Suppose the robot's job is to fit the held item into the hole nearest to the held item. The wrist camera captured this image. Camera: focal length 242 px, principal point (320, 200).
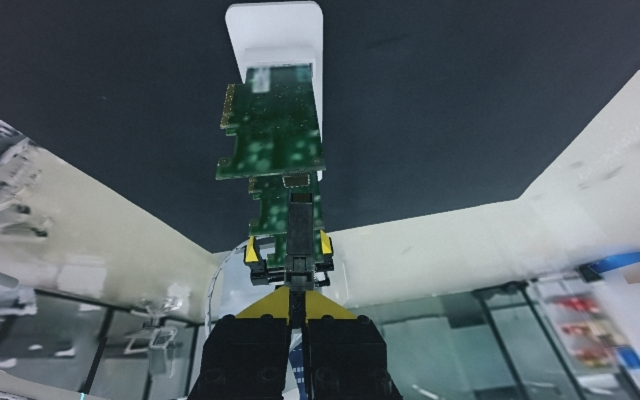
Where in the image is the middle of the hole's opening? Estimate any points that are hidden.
(296, 181)
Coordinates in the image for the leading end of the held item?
(301, 191)
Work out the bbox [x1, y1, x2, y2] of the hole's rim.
[283, 174, 308, 187]
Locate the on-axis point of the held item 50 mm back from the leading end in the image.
(299, 279)
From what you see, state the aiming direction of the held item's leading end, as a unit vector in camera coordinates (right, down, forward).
[-0.02, -0.83, 0.56]
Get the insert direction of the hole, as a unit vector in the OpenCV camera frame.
[-0.10, -0.82, 0.56]
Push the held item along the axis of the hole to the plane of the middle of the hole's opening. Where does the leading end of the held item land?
(301, 181)
